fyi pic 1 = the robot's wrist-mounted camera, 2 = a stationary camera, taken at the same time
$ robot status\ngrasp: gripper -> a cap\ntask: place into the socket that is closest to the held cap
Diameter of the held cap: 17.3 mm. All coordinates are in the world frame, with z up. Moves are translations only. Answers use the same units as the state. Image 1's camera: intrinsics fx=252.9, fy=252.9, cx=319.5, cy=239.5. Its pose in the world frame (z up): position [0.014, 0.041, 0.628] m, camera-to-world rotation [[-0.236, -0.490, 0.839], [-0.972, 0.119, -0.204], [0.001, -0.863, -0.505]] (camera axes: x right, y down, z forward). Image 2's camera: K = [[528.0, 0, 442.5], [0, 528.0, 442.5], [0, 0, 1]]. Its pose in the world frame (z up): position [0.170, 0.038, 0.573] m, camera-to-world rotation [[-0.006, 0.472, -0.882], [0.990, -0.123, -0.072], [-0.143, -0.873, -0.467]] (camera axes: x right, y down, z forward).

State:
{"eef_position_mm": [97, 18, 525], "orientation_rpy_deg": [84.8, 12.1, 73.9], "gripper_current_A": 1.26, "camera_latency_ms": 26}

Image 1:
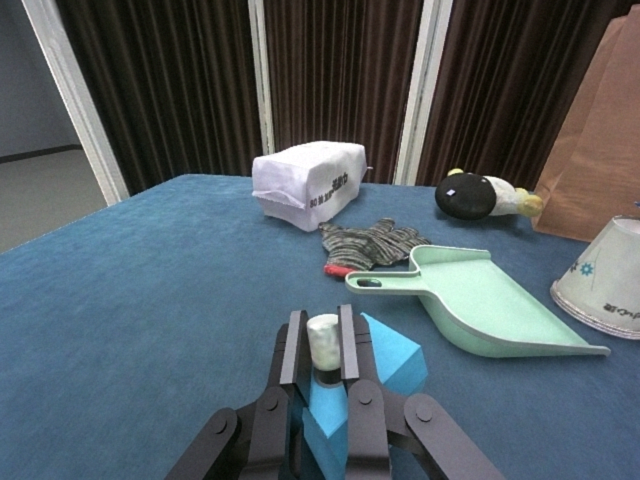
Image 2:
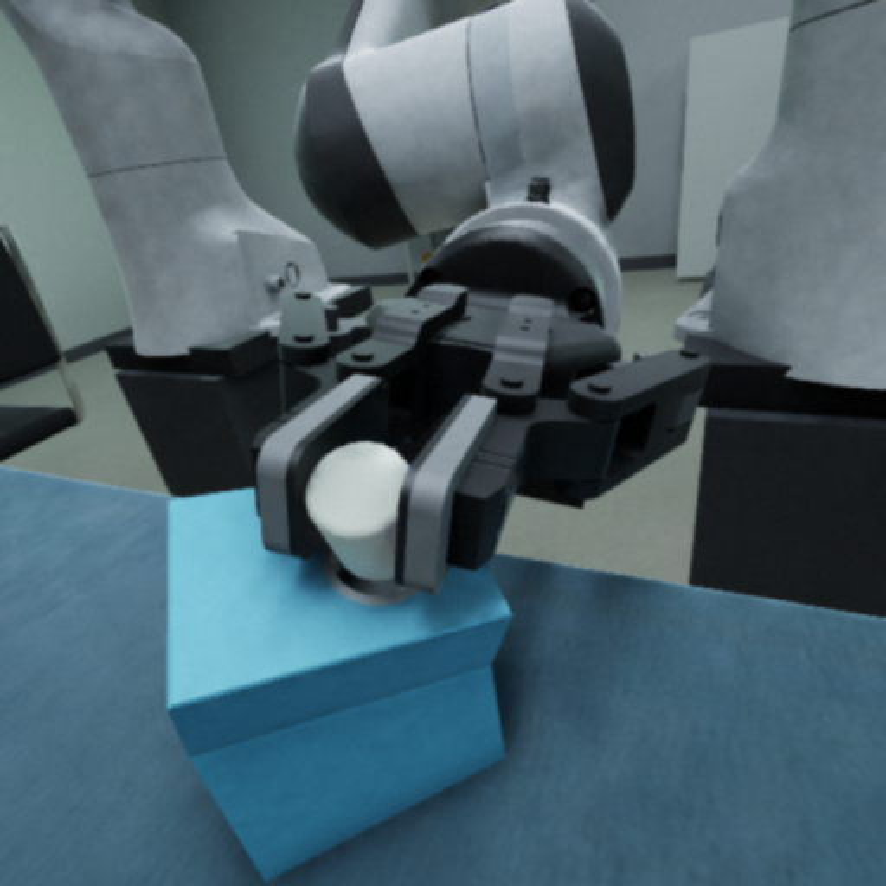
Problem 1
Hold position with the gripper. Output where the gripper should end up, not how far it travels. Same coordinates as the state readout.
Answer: [97, 18, 525]
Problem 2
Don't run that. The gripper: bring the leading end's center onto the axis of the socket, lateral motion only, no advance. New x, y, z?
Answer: [97, 18, 525]
